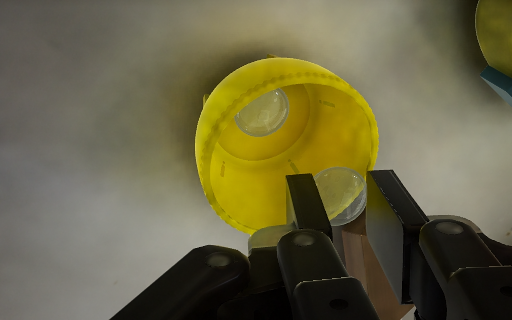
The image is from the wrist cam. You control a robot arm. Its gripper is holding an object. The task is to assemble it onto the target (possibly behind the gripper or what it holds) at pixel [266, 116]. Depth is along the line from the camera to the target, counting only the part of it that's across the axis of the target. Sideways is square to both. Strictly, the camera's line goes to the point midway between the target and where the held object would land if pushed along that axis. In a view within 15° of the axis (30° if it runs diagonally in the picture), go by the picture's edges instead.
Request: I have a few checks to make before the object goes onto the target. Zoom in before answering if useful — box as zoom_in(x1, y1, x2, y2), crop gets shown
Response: zoom_in(240, 40, 440, 240)
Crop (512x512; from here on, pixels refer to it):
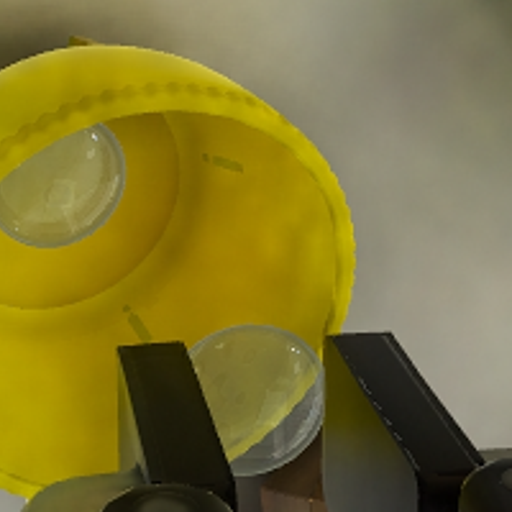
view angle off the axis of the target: 32 degrees
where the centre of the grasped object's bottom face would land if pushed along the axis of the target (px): (125, 230)

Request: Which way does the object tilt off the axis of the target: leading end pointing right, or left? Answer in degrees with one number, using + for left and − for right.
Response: -12

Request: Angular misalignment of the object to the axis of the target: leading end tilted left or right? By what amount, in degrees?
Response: right, 12 degrees
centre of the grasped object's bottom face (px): (241, 387)

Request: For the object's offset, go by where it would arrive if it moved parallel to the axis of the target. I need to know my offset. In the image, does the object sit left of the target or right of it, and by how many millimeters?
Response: Right of it, 4 mm

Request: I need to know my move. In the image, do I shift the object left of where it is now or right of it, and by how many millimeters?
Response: Left of it, 4 mm
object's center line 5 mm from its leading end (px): (249, 414)

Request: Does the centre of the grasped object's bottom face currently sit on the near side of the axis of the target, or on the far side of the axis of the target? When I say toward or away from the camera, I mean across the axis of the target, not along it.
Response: far side
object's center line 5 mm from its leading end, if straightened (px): (259, 411)
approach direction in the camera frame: [-0.29, -0.50, 0.82]
